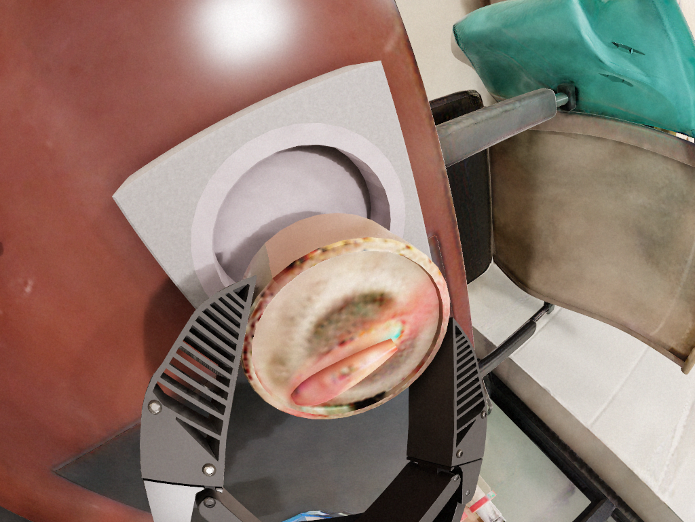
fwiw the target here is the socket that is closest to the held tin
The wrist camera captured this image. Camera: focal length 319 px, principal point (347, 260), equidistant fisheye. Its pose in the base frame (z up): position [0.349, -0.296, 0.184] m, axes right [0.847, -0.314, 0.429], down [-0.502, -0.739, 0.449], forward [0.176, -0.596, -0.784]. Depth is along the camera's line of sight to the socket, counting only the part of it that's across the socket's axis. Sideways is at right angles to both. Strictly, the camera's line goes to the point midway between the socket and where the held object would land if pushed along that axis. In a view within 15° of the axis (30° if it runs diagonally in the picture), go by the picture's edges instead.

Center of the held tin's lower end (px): (329, 300)
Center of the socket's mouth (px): (309, 241)
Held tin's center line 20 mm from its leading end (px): (344, 326)
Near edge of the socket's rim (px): (254, 164)
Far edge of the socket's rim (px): (350, 297)
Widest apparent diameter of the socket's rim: 188 px
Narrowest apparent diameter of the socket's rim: 163 px
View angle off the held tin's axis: 35 degrees
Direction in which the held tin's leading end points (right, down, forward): [-0.32, -0.39, 0.86]
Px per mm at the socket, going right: 2.5
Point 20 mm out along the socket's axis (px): (327, 263)
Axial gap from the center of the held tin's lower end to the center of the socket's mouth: 9.4 mm
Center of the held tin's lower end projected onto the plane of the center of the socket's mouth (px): (321, 289)
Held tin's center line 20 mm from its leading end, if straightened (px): (349, 328)

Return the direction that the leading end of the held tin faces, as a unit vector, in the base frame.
[0.08, -0.12, -0.99]

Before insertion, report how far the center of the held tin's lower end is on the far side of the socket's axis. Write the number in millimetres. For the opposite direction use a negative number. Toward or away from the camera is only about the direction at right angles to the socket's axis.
24.0

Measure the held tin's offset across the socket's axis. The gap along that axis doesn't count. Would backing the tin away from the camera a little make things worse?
Yes

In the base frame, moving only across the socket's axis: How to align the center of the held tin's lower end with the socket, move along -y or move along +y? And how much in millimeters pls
24.9 mm +y

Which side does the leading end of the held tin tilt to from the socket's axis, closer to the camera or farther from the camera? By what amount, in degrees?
8 degrees farther

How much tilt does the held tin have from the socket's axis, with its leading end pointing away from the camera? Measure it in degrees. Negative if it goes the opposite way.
8

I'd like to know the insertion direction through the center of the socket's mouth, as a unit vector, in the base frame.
[0.00, 0.00, -1.00]
